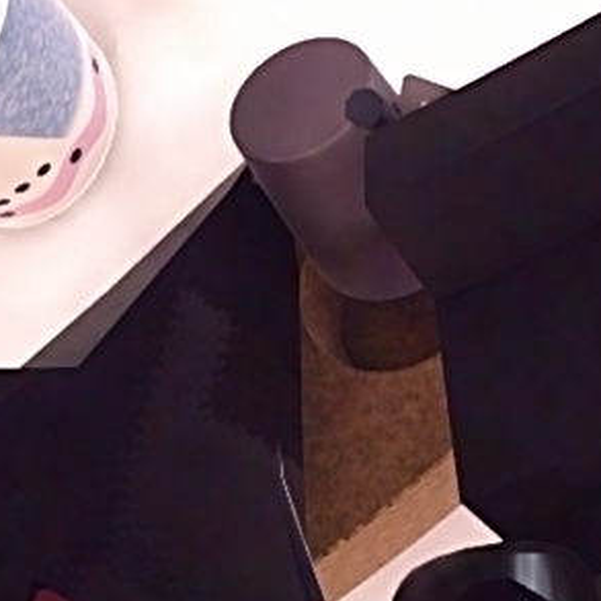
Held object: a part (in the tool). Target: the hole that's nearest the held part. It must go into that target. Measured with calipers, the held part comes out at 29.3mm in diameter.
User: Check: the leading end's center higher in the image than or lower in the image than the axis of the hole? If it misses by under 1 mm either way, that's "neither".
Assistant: Higher
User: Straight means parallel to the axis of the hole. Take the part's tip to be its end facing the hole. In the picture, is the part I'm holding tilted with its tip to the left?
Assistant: No
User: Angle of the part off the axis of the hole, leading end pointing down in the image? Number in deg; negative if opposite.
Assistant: 4
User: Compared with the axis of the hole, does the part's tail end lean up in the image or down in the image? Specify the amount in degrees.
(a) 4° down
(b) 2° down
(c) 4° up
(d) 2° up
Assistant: c
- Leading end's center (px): [388, 220]
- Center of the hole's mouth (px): [386, 279]
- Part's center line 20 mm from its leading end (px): [341, 155]
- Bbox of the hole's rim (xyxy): [298, 195, 481, 371]
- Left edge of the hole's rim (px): [298, 287]
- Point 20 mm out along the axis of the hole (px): [343, 233]
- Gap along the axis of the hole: 7.7 mm
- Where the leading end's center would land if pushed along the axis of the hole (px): [402, 238]
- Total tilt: 4°
